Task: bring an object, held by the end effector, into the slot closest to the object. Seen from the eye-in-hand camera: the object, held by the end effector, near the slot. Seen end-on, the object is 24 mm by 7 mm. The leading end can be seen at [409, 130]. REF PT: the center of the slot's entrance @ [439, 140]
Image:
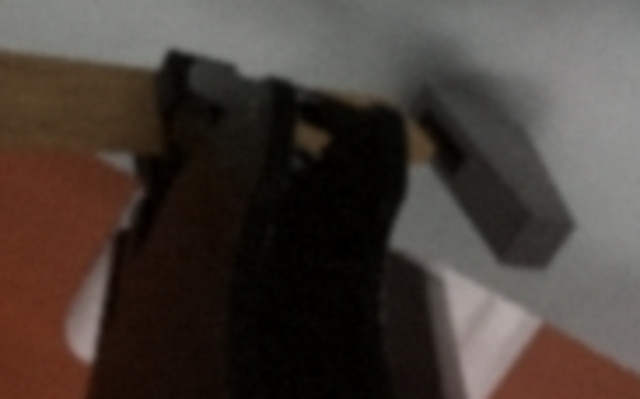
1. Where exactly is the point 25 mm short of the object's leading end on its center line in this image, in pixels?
[346, 125]
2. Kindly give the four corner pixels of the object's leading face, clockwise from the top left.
[394, 96], [436, 147], [425, 166], [384, 114]
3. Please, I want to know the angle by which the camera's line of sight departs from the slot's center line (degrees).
43
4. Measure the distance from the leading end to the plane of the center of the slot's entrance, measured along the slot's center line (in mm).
21.8
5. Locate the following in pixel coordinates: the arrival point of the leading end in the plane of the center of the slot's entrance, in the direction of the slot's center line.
[455, 142]
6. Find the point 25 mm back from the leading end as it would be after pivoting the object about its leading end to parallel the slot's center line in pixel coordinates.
[348, 114]
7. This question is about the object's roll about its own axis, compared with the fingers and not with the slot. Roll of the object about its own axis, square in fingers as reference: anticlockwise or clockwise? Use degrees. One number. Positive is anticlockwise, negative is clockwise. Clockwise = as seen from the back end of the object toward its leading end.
0
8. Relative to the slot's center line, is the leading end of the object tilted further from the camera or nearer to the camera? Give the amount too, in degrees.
1 degree further
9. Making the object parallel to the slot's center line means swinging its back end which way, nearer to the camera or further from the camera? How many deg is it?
1 degree further
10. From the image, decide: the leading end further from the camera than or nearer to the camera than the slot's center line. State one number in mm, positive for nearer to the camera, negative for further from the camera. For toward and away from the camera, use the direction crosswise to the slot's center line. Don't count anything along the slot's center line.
7.5
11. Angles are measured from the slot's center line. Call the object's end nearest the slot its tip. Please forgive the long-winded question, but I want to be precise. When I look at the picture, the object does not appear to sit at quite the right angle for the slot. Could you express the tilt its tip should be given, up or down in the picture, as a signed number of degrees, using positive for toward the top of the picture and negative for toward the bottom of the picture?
-7°
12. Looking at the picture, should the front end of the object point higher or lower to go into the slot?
lower
